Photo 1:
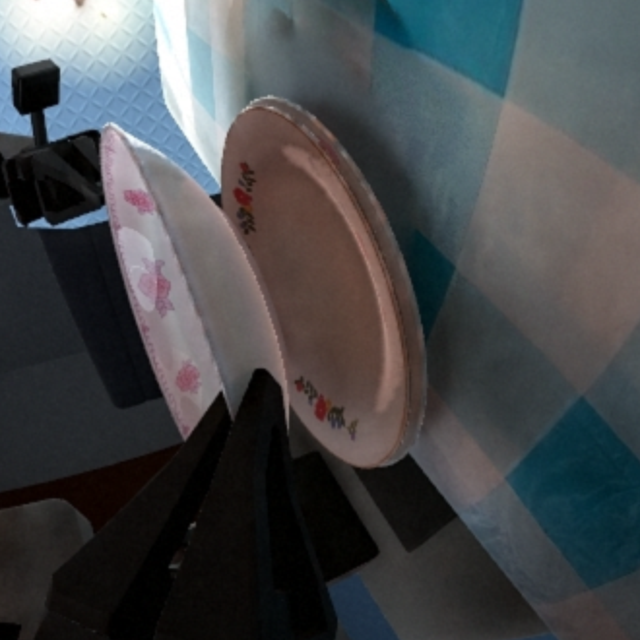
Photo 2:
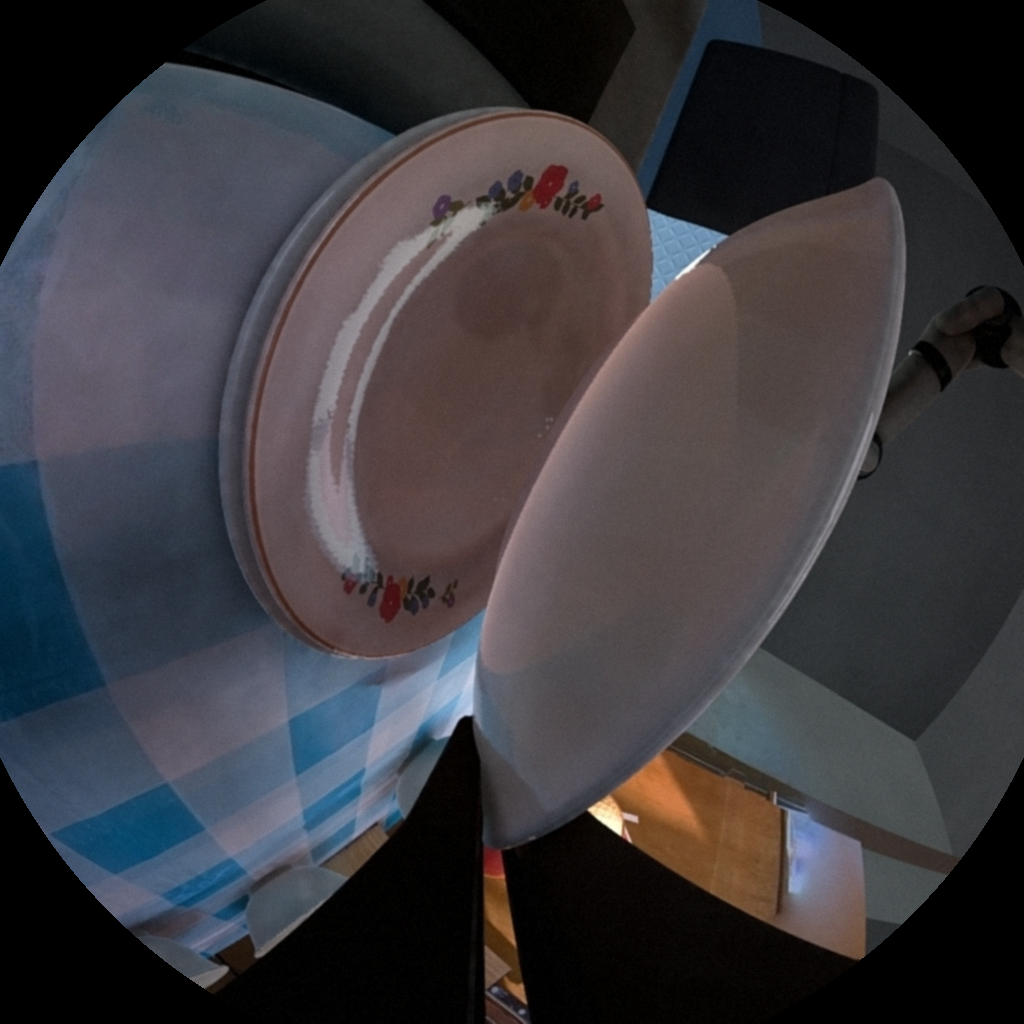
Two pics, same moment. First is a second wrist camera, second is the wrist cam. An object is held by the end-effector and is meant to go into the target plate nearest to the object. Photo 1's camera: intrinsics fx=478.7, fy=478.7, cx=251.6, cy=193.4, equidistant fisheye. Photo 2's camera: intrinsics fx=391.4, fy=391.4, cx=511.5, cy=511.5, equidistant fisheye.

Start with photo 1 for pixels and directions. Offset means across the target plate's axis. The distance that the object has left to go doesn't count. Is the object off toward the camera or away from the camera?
away from the camera
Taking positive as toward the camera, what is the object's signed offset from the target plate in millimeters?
-1.4 mm
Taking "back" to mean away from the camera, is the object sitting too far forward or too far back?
too far back
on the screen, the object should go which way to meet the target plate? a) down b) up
a
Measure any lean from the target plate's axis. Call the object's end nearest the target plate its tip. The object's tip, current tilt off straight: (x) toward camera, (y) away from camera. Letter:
y
